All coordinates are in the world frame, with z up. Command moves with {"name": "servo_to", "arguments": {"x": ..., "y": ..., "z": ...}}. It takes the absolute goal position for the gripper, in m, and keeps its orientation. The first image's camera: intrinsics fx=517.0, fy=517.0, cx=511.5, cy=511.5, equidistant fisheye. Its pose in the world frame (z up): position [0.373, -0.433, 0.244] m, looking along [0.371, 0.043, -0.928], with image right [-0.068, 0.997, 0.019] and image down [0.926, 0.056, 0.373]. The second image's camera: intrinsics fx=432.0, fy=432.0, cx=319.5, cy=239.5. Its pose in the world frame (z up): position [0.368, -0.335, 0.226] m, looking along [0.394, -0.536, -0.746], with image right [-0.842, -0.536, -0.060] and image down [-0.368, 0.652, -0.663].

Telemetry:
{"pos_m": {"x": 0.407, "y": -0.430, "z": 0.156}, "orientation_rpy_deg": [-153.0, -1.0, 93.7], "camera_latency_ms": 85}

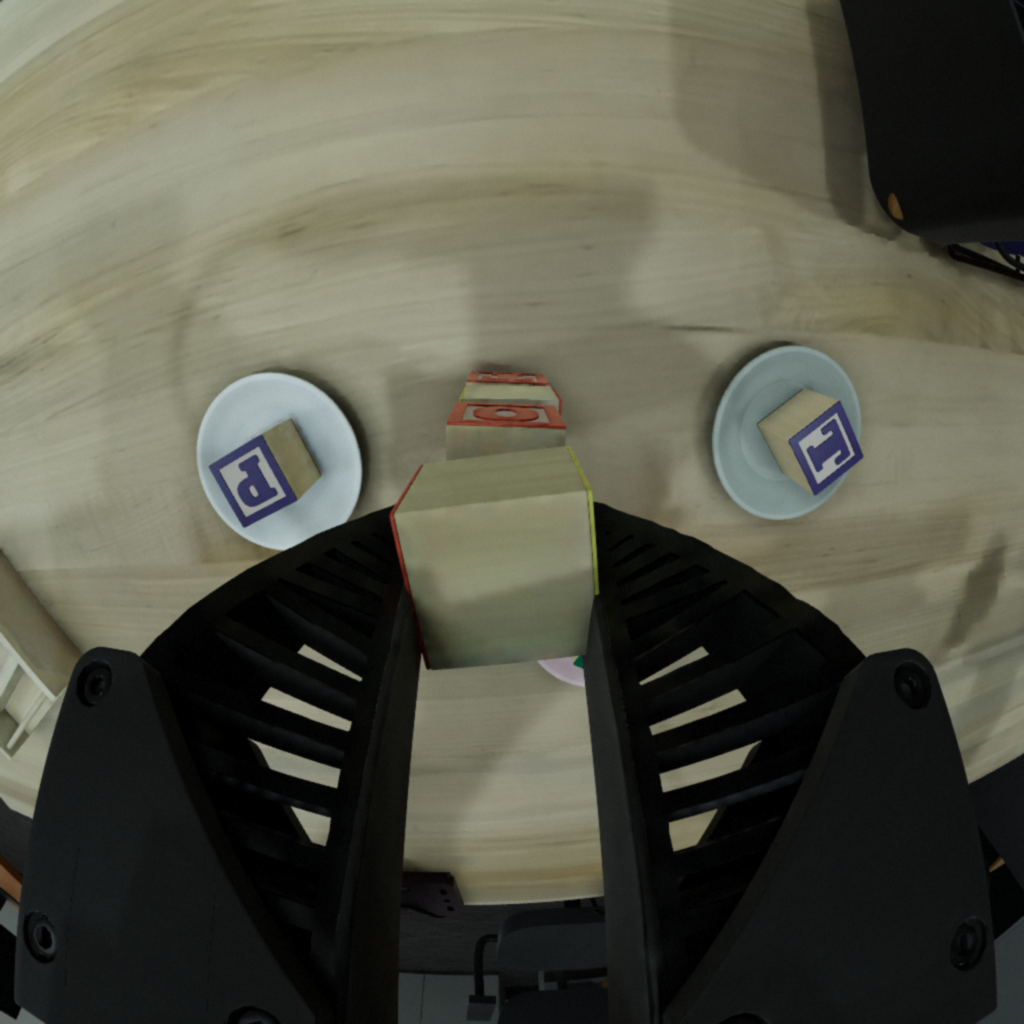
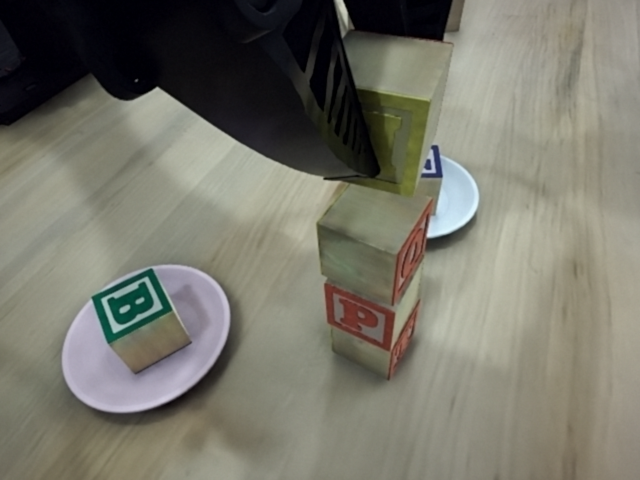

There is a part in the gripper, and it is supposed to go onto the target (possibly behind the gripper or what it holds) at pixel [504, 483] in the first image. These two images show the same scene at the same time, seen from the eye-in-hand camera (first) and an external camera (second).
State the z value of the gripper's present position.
0.156 m

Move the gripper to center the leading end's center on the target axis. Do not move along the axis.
{"name": "servo_to", "arguments": {"x": 0.406, "y": -0.430, "z": 0.156}}

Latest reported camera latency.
85 ms
